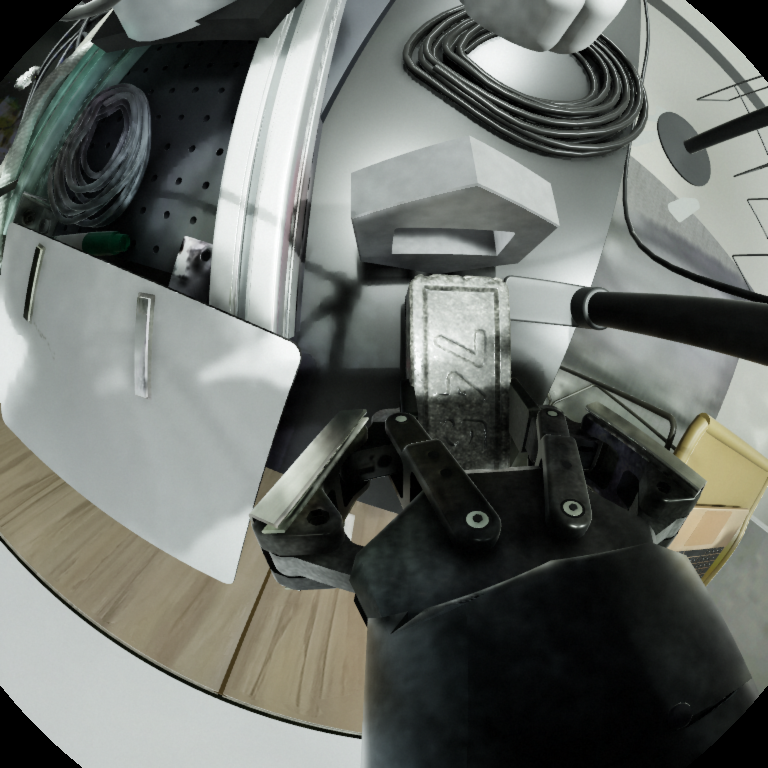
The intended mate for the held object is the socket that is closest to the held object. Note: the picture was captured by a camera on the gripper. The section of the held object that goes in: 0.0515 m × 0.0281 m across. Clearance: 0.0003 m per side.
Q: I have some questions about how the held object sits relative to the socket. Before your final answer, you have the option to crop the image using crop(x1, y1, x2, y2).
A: crop(360, 200, 700, 540)
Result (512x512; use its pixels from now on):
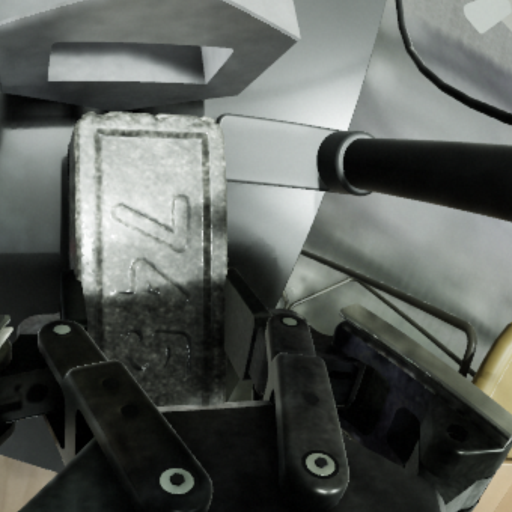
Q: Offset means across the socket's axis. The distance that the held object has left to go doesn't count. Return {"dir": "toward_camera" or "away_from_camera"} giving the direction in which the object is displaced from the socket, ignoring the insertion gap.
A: {"dir": "away_from_camera"}
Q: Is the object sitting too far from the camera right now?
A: Yes
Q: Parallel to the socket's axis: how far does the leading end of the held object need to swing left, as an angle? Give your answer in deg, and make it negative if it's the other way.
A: 0.8
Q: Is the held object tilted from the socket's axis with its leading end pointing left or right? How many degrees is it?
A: right, 0.8°
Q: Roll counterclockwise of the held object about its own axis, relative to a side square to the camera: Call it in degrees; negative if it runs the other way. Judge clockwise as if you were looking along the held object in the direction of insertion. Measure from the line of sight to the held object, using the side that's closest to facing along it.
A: -11.7
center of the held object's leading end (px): x=141, y=120
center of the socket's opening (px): x=137, y=63
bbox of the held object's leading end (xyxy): [76, 107, 213, 132]
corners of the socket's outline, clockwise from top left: x=49, y=42, x=237, y=48, x=206, y=84, x=47, y=81
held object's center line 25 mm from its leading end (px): x=145, y=190
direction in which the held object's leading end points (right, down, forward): [-0.02, -1.00, -0.02]
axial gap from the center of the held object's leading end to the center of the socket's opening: 8.3 mm
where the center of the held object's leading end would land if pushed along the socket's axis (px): x=140, y=98
